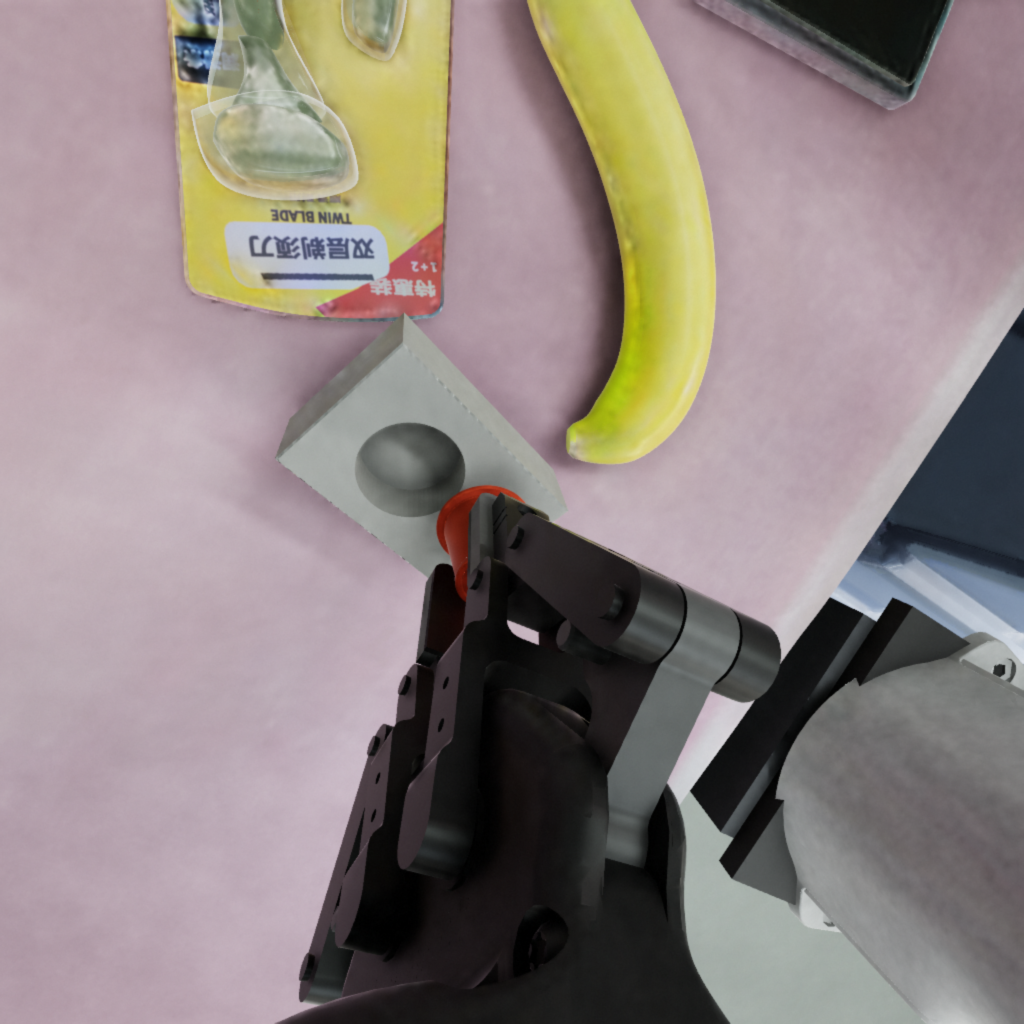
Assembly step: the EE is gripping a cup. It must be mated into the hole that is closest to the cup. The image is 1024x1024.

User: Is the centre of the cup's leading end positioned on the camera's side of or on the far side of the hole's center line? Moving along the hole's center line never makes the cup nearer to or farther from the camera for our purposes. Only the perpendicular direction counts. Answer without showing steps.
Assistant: far side
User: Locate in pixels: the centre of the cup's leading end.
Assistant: (484, 525)
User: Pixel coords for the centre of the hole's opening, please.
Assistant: (410, 472)
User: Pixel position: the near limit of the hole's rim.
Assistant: (404, 422)
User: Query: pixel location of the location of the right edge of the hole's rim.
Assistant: (465, 468)
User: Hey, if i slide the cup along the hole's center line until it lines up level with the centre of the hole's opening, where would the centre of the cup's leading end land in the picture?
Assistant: (482, 511)
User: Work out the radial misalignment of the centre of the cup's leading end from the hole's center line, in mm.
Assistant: 28 mm
